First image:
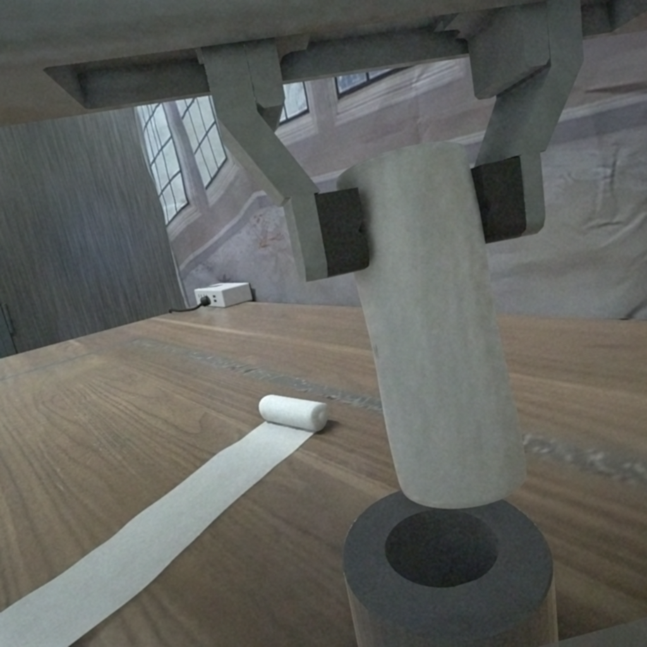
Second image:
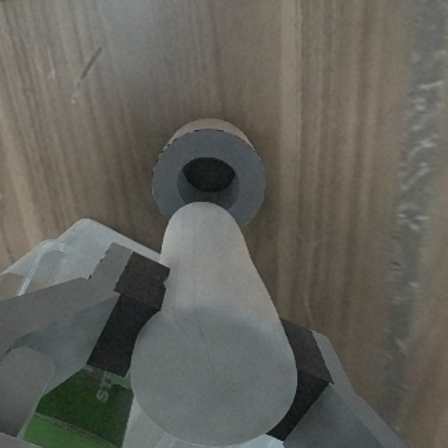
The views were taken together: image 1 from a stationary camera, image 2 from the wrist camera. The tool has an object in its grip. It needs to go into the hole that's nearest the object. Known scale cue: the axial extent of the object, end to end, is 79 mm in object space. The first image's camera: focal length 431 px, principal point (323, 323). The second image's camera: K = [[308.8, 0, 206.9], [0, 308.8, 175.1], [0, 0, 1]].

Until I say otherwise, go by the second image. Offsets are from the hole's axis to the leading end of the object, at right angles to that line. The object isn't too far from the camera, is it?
Yes, it is.
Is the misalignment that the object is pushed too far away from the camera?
Yes
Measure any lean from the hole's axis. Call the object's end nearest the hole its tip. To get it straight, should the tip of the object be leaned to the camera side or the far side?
Lean it 8° to the camera side.
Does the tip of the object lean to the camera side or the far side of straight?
It leans to the far side, by 8°.
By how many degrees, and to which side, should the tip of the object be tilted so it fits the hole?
3° to the right
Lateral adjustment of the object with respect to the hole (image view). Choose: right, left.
Right
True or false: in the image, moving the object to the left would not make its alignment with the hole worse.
False
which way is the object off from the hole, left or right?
left
